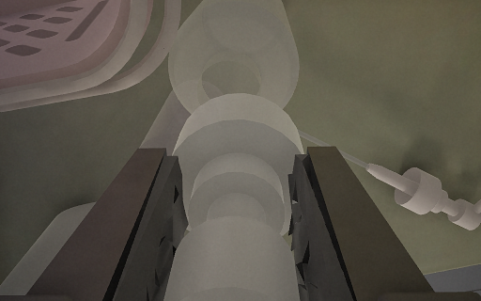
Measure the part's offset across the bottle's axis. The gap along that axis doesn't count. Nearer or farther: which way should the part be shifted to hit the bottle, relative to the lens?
Farther

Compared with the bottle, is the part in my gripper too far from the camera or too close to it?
It's too close to the camera.

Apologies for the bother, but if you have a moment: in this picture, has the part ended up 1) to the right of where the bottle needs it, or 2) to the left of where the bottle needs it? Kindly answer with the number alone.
1
